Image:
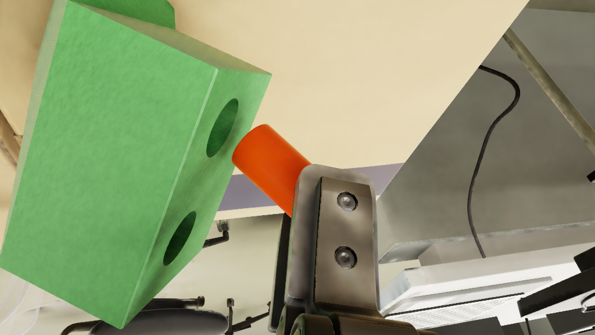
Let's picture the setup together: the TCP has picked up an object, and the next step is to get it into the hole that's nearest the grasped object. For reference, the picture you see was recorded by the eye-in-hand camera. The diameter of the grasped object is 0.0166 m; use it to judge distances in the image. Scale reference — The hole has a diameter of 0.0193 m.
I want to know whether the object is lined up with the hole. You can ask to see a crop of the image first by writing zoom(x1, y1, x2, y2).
zoom(170, 30, 350, 210)
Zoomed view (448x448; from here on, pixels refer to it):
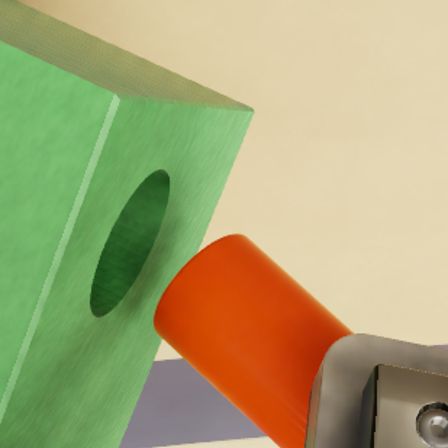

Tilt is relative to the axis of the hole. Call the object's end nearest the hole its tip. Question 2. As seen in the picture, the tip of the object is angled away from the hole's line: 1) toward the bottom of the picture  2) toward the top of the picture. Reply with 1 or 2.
2

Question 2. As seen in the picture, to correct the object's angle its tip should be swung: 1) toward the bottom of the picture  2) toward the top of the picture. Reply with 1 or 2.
1

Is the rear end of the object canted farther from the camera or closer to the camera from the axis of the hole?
Closer

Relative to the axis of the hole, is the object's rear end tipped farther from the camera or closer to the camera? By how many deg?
Closer, 12°

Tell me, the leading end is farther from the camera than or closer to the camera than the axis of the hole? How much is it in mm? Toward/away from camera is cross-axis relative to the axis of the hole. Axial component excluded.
Farther, 7.7 mm
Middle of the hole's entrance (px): (131, 243)
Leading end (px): (200, 283)
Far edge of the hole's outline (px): (150, 252)
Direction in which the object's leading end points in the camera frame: [-0.72, -0.65, 0.26]
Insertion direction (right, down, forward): [-0.90, -0.42, 0.07]
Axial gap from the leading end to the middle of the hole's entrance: 8.0 mm
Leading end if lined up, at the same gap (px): (192, 272)
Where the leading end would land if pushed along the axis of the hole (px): (143, 256)
